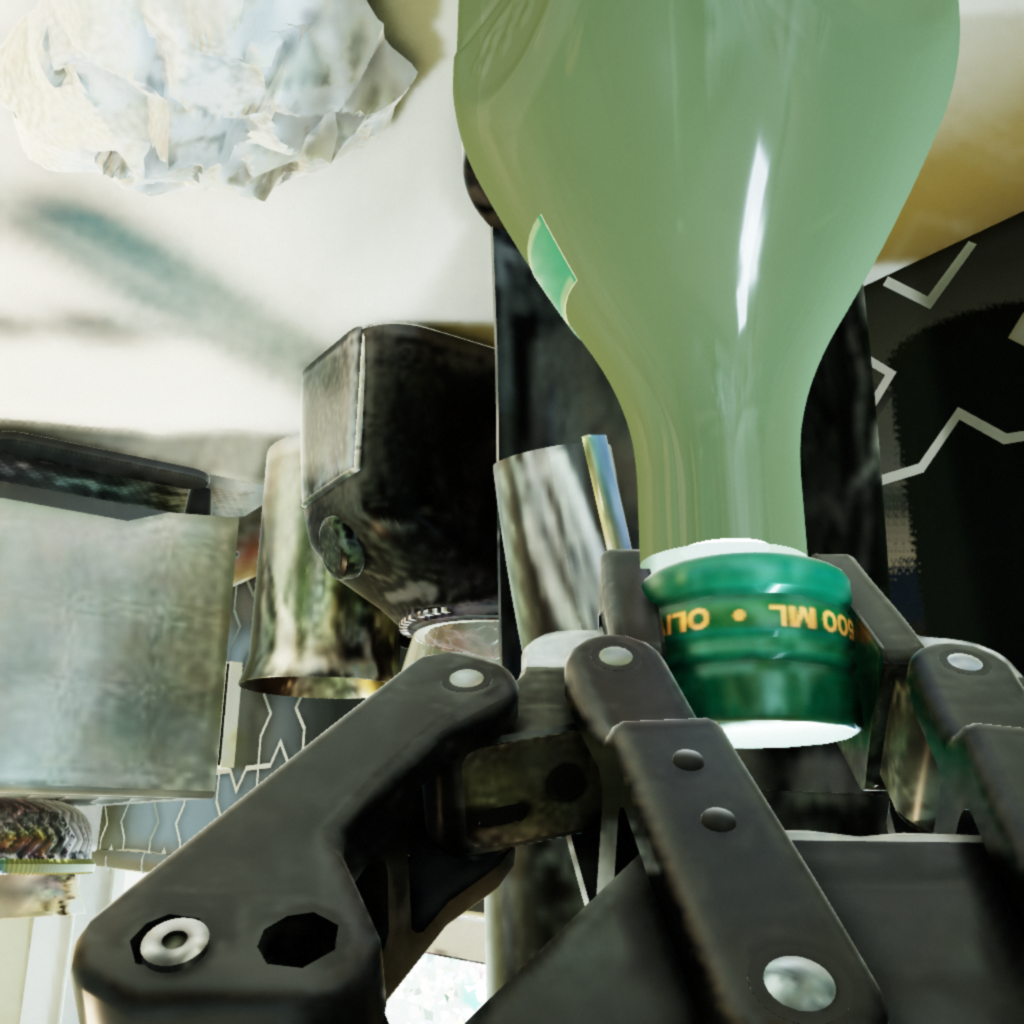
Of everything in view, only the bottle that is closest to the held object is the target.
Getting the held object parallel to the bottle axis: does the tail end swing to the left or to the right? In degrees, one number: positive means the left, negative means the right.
-0.2

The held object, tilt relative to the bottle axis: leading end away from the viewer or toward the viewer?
Away

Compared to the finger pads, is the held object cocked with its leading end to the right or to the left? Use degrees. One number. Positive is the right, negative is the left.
0.0
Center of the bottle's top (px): (722, 564)
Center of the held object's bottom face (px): (742, 581)
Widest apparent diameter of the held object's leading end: 210 px
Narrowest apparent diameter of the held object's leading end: 58 px
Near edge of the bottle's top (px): (720, 542)
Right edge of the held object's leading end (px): (849, 576)
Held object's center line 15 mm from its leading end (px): (747, 679)
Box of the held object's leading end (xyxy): [639, 549, 848, 607]
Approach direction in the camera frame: [0.01, -0.95, 0.30]
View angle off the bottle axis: 75.7°
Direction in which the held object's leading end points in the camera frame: [0.02, -0.94, 0.35]
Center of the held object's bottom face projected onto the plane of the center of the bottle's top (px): (740, 563)
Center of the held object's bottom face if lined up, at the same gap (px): (723, 581)
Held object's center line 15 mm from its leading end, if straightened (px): (748, 680)
